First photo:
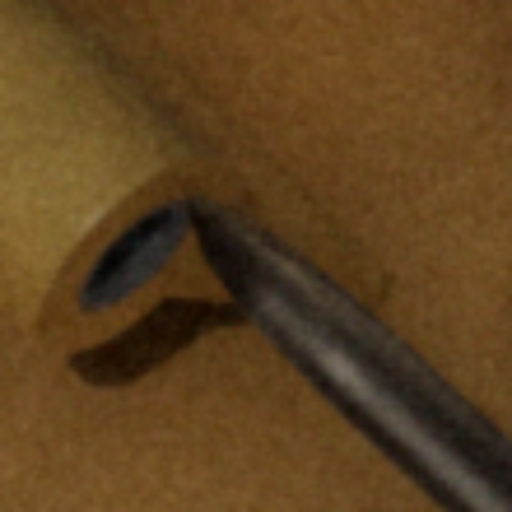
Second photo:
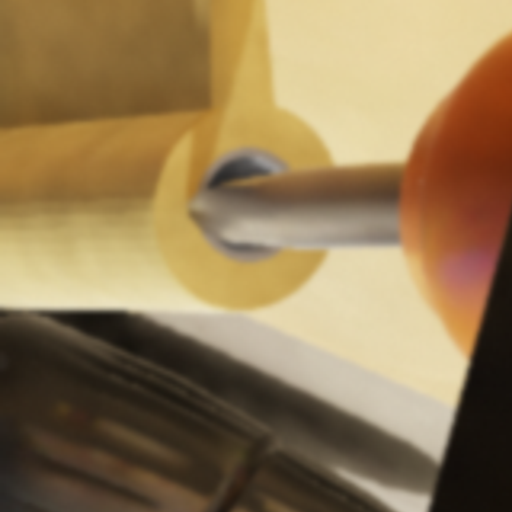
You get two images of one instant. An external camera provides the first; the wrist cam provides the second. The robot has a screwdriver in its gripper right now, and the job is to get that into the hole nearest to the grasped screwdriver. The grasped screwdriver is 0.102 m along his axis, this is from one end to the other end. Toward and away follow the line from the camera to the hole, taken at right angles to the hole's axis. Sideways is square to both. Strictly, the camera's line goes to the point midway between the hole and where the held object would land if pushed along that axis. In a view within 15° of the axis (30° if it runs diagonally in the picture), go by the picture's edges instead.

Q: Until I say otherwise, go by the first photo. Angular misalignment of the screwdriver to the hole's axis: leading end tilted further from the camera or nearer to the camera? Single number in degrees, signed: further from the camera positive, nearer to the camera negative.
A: 1
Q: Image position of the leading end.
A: (189, 198)
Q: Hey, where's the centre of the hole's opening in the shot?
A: (134, 256)
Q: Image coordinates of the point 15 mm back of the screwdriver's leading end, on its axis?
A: (354, 362)
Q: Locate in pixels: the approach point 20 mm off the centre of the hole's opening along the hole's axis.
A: (356, 476)
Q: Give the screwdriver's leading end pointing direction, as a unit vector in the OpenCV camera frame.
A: [-0.65, -0.63, 0.42]
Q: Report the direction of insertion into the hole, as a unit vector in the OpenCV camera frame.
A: [-0.66, -0.63, 0.41]
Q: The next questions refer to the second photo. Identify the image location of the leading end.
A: (192, 209)
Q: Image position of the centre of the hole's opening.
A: (250, 206)
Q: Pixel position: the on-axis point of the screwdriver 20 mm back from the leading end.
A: (339, 207)
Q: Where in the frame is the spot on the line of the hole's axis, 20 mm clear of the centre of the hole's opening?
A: (398, 200)
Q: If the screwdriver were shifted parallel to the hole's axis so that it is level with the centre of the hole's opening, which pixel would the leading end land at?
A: (190, 209)
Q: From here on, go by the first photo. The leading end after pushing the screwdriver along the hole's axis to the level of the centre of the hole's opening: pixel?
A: (186, 195)
